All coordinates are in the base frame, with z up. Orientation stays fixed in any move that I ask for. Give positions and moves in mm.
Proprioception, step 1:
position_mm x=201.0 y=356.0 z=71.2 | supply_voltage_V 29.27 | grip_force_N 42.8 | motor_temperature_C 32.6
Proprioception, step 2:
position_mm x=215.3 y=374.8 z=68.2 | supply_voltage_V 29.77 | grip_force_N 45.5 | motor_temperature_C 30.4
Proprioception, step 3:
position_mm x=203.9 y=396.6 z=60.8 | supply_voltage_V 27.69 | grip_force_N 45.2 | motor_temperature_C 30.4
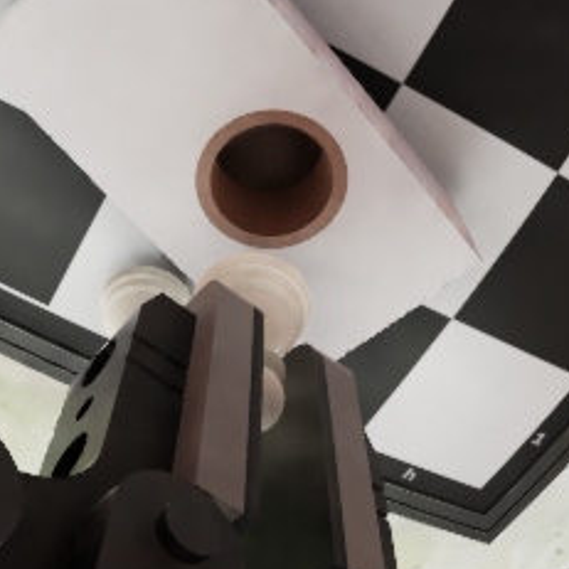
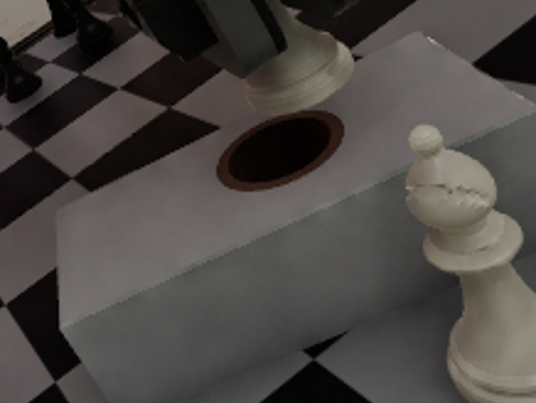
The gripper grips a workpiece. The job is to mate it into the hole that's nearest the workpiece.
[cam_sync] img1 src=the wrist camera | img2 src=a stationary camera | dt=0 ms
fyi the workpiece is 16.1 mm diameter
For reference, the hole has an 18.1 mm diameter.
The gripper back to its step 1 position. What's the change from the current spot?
x=-2.9 y=-40.6 z=10.4
